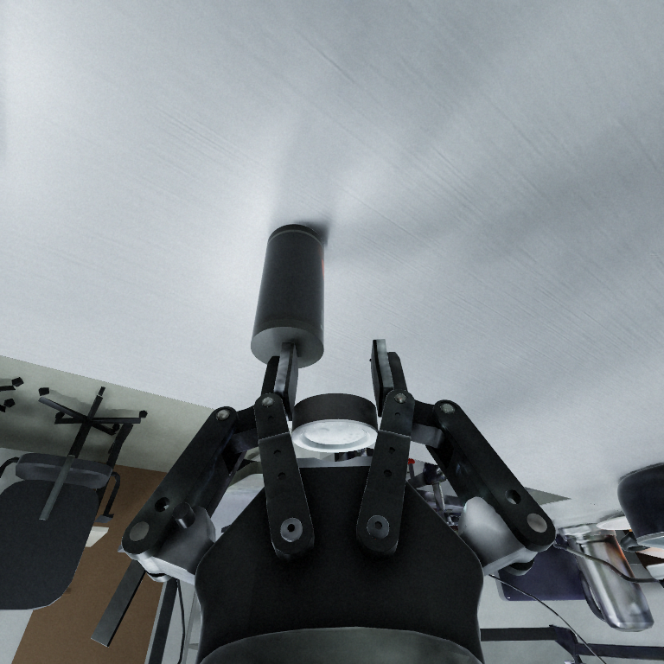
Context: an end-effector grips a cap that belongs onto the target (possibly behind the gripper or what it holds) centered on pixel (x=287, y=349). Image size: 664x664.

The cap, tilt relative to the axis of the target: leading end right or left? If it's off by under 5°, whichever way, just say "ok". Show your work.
Leading end at [334, 412]
10 mm back along its center line: [334, 432]
If it were straight, that would be at [334, 432]
The difference has a component of 0.0 px right
At about 2.13 px/mm, that's 0.0 / 2.13 = 0.0 mm
Its tail end leans asin(0.0 / 10) = 0° that way
Answer: ok
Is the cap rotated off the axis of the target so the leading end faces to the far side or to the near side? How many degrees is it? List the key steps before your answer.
If it were straight, the cap would be seen about 65° from end-on
It's seen about 66° from end-on
Its tail end leans 66 - 65 = 1° to the far side, so its leading end points to the near side
Answer: Near side, 1°
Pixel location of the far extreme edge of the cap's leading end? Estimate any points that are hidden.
[331, 428]
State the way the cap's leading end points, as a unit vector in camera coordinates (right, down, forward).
[-0.01, -0.80, 0.60]
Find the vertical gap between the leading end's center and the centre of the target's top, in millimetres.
37.5 mm
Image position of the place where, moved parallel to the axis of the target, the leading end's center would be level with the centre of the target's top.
[333, 349]
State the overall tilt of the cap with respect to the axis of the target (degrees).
1°
